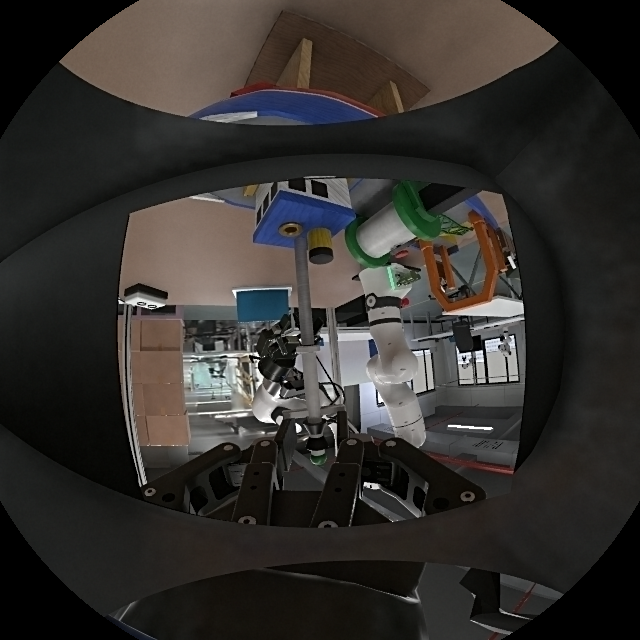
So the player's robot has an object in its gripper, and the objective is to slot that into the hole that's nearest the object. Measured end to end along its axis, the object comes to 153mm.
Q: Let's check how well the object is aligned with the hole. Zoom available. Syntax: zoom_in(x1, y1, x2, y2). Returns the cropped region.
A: zoom_in(240, 190, 340, 290)
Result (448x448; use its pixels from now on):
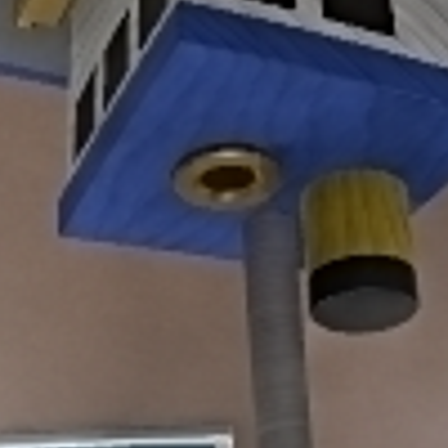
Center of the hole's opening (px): (227, 183)
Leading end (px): (267, 211)
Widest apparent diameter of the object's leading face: 50 px
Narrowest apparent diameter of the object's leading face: 19 px
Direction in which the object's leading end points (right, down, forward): [-0.09, -0.99, 0.08]
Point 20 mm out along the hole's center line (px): (233, 301)
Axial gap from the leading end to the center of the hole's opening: 5 mm
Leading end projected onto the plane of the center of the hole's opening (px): (265, 181)

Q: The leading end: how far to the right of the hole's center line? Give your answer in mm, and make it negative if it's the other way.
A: 6

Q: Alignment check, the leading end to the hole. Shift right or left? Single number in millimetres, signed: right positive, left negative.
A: -6

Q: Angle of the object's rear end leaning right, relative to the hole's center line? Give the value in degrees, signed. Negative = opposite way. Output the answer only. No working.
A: 0

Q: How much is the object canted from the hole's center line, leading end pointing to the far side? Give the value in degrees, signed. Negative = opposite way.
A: -6

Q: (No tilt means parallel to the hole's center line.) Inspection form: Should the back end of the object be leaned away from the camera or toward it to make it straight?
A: The back end should be leaned 6° toward the camera.
